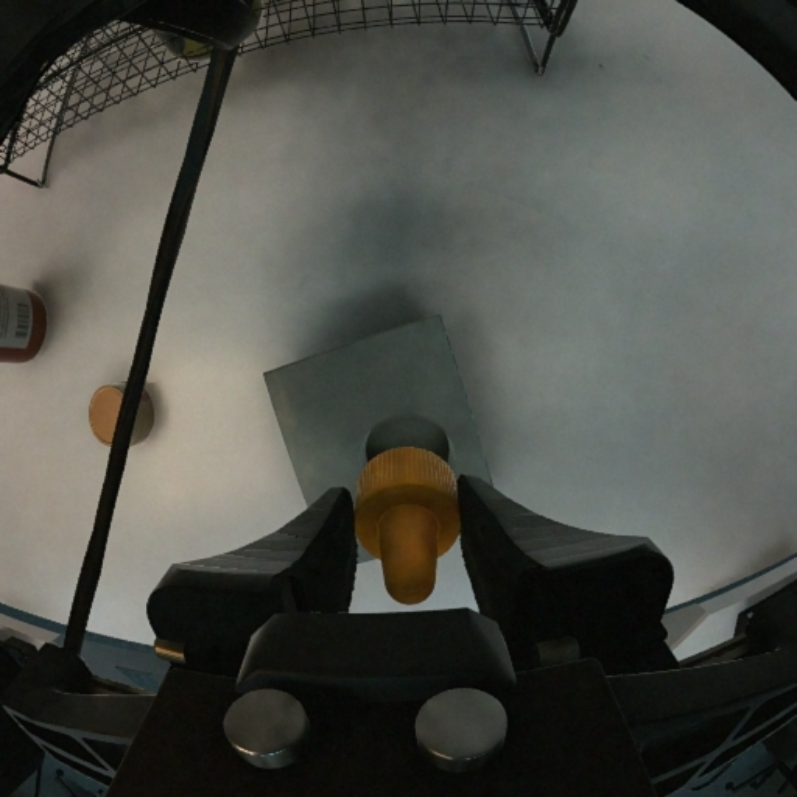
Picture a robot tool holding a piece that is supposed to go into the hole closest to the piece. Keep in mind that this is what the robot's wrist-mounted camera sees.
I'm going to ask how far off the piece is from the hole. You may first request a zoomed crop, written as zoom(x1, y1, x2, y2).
zoom(240, 320, 580, 660)
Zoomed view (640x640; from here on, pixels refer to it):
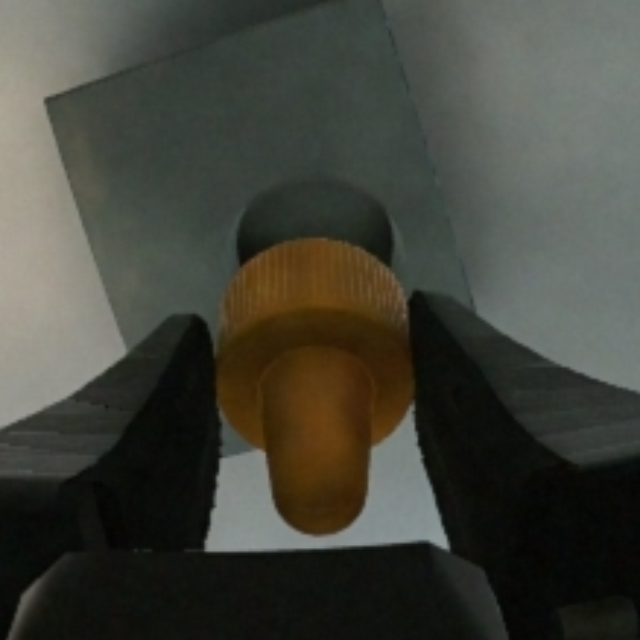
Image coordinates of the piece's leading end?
(313, 321)
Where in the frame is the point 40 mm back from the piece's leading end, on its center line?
(319, 486)
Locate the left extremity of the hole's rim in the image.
(222, 267)
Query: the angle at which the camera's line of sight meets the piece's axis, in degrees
31.5 degrees
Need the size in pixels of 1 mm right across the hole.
4.9
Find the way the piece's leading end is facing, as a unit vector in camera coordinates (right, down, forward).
[0.00, -0.32, 0.95]
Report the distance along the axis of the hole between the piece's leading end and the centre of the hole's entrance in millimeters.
Unclear from nearly end-on: about 23 to 40 mm. A side view would settle it.
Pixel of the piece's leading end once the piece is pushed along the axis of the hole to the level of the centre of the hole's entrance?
(314, 285)
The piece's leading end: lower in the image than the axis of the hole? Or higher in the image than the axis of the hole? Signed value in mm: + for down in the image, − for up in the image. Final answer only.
3
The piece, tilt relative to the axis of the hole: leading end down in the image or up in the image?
up
